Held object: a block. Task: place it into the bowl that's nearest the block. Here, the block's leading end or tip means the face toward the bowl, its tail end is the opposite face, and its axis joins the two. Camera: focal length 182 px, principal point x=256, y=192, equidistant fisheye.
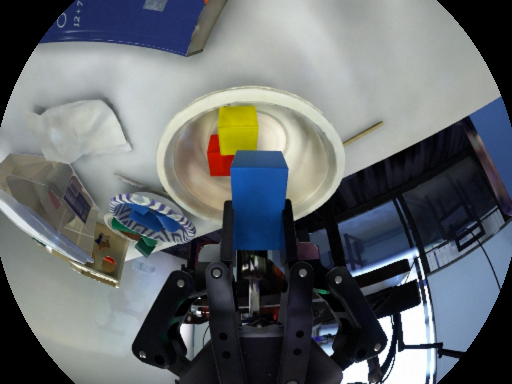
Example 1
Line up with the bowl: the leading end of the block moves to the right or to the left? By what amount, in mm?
Left, 6.5 mm
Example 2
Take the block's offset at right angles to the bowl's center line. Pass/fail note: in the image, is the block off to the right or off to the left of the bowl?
Off to the right
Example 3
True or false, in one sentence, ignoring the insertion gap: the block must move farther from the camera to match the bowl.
True, it must move farther from the camera.
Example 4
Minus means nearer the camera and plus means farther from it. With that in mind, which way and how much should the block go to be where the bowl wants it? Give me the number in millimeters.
+9.1 mm
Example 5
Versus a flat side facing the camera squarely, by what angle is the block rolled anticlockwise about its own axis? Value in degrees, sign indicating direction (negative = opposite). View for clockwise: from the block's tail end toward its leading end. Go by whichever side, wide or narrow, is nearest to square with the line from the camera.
-1.2
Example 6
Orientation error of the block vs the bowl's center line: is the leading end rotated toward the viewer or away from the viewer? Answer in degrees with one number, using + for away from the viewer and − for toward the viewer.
22.0
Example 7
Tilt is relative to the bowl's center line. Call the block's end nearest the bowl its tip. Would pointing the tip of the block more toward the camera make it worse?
No
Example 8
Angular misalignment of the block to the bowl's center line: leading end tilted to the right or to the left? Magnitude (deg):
Right, 1.4°
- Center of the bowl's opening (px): x=249, y=184
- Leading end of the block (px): x=258, y=190
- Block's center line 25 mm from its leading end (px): x=258, y=211
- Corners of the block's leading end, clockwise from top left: x=236, y=150, x=281, y=150, x=275, y=223, x=239, y=222
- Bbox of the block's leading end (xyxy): [236, 150, 281, 223]
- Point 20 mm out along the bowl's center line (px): x=249, y=205
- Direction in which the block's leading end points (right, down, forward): [0.01, -0.50, 0.87]
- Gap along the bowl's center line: 13.7 mm
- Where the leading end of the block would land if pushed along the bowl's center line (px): x=257, y=176
